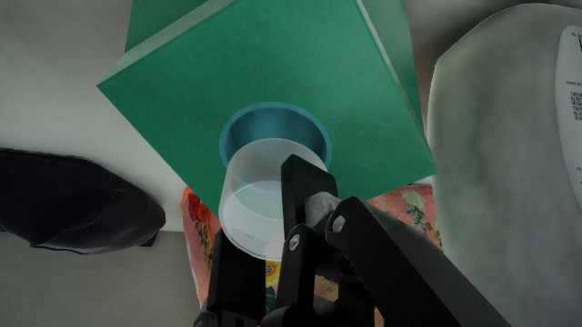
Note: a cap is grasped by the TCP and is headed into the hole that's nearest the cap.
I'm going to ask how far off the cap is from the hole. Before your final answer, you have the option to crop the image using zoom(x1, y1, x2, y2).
zoom(180, 40, 370, 230)
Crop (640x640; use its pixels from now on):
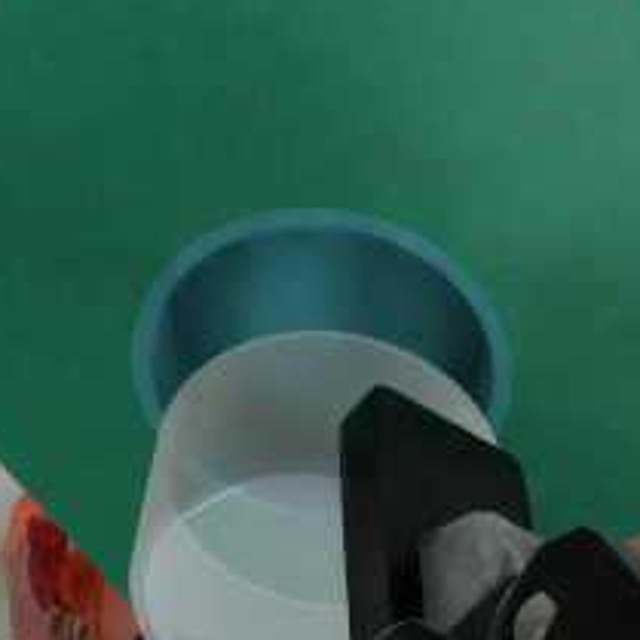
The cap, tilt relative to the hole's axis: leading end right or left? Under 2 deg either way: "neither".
neither
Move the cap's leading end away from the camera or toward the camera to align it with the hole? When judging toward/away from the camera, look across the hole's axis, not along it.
toward
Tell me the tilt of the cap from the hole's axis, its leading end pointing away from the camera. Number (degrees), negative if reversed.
1
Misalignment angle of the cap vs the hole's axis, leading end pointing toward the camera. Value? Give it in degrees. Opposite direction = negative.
-1
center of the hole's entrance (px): (321, 378)
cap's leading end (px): (329, 478)
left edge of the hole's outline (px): (146, 359)
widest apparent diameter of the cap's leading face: 349 px
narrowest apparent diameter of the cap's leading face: 276 px
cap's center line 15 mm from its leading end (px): (319, 554)
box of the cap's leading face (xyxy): [157, 328, 503, 609]
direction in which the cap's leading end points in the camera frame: [0.06, -0.58, 0.81]
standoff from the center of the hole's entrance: 15.5 mm
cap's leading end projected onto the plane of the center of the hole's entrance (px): (336, 407)
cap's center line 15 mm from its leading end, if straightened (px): (321, 557)
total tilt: 2 deg
